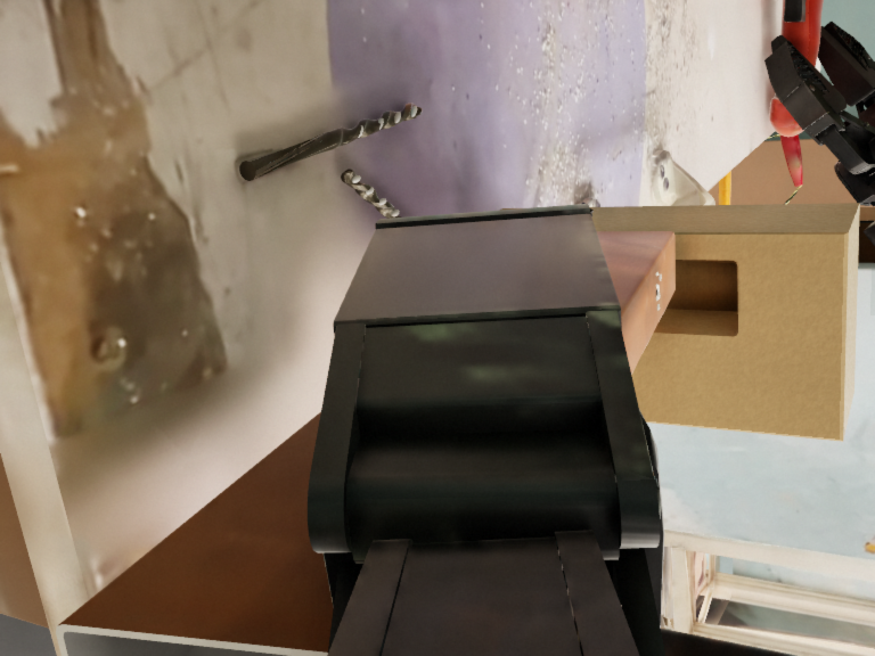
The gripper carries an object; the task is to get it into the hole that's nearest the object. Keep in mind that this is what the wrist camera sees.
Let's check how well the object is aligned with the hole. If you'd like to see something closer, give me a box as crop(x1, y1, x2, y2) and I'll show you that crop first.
crop(440, 30, 860, 450)
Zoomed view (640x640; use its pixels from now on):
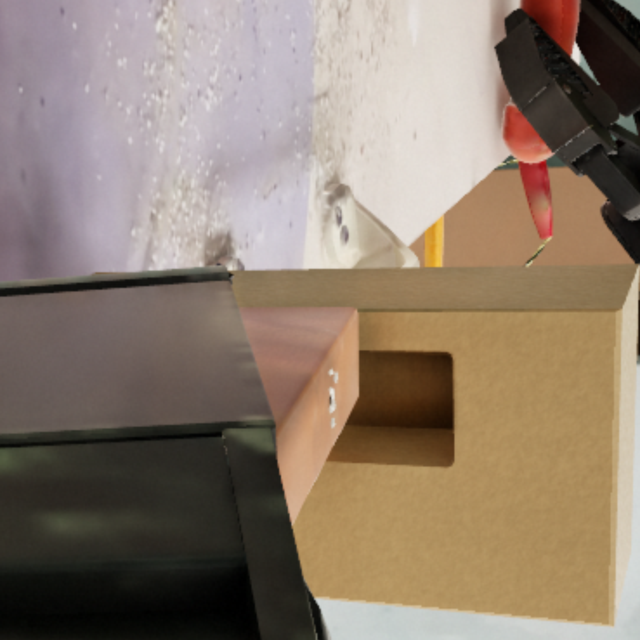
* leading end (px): [253, 354]
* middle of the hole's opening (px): [336, 406]
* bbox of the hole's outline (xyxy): [224, 348, 454, 467]
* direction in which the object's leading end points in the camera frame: [0.37, -0.31, 0.88]
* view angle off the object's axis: 18.5 degrees
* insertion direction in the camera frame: [0.46, -0.32, 0.83]
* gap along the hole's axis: 5.2 mm
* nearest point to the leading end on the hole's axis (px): [329, 414]
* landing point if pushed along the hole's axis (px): [261, 347]
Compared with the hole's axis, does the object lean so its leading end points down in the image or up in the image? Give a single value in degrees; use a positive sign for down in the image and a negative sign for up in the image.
+1.3
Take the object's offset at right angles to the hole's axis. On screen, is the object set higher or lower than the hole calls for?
higher
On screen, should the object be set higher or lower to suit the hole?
lower
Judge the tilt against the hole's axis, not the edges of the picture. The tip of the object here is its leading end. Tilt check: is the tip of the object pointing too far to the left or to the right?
left
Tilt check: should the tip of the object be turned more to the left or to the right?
right
